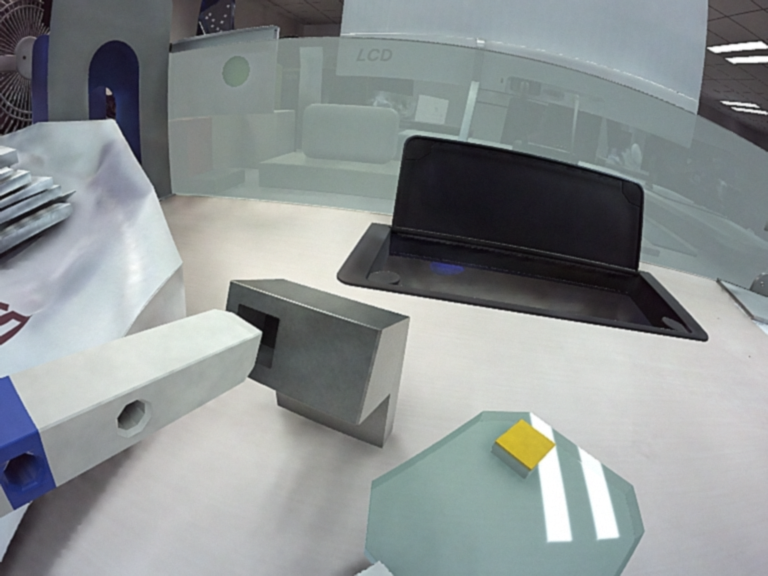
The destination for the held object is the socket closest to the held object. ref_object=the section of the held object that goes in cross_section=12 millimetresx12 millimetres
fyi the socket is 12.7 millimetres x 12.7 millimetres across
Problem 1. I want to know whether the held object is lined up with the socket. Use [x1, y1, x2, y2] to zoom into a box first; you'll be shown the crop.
[20, 190, 330, 500]
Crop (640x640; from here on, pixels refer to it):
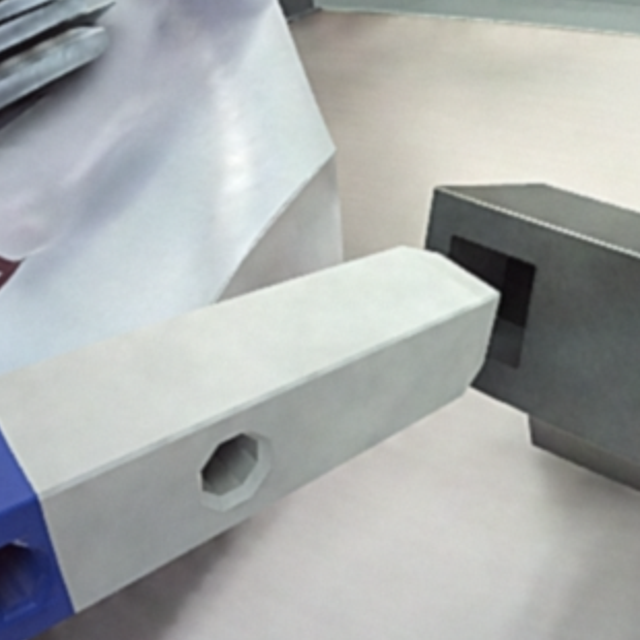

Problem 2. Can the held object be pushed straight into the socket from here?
No. Swing the held object's back end 6.8 deg up in the image and 4.0 deg towards the camera, pivoting on its leading end. Turn it 10.5 deg counterclockwise, as seen from its back end. Shift the held object 1.9 mm away from the camera. Then push it straight in.
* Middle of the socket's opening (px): [483, 301]
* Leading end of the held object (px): [460, 308]
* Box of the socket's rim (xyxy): [437, 233, 536, 370]
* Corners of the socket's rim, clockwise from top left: [451, 233], [536, 265], [518, 370], [437, 333]
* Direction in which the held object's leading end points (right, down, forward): [0.34, -0.16, 0.93]
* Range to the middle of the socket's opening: 9.0 cm
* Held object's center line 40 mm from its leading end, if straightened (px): [123, 386]
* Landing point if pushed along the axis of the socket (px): [496, 299]
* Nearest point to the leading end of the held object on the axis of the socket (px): [447, 309]
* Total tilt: 7.9 deg
